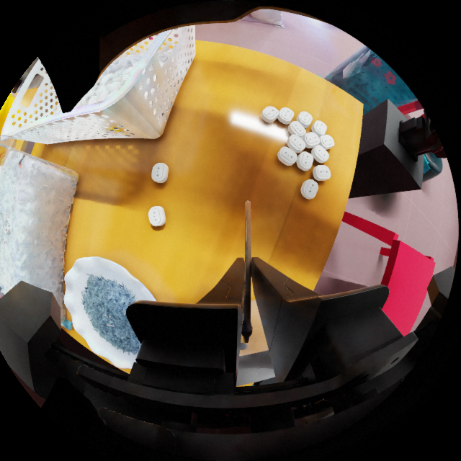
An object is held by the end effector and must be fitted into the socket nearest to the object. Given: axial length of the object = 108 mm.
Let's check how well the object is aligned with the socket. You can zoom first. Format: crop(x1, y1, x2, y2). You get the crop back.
crop(200, 300, 300, 400)
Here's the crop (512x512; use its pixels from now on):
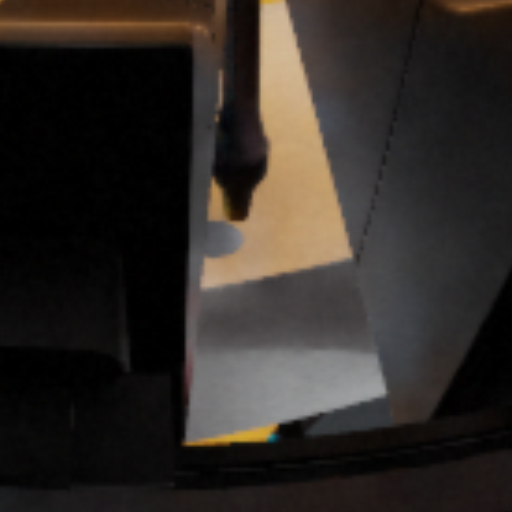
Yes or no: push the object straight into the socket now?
No. Swing the object's tail end 8° away from the camera, pivoting on its leading end. Shift the object 3 mm left and 3 mm towards the camera. Then guide it straight in.
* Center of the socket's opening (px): (212, 238)
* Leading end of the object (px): (236, 213)
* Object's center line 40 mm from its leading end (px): (243, 14)
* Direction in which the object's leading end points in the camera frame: [0.02, 0.98, 0.21]
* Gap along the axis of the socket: 3 mm
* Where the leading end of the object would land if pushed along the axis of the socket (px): (235, 226)
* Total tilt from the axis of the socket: 8°
